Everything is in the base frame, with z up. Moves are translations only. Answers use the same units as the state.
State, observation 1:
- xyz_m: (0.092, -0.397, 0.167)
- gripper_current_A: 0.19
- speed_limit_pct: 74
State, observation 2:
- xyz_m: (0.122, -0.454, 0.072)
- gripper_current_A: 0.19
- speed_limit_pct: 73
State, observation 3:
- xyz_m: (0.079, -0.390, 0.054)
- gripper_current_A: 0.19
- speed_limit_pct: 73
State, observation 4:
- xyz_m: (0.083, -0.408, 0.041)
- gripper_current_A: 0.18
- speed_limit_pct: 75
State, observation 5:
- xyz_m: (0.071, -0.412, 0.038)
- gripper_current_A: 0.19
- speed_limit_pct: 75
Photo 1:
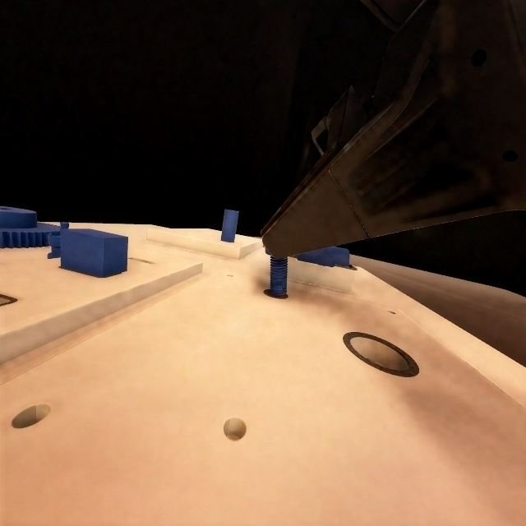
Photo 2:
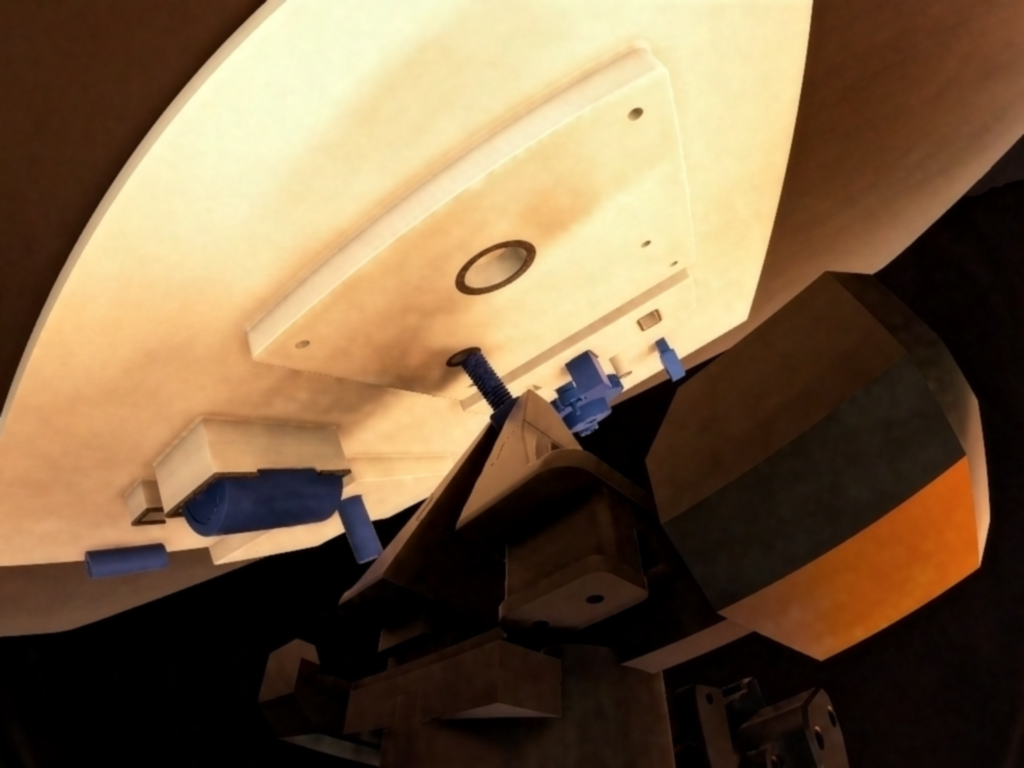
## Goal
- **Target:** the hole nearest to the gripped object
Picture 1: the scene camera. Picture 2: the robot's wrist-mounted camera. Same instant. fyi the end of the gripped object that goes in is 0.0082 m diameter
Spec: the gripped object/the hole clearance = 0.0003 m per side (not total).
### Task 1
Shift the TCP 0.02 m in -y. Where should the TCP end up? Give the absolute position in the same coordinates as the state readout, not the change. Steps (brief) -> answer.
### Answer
Now at (0.071, -0.412, 0.038)
Move by (0.000, -0.020, 0.000)
x: 0.071 + 0.000 = 0.071
y: -0.412 - 0.020 = -0.432
z: 0.038 + 0.000 = 0.038
So: (0.071, -0.432, 0.038)
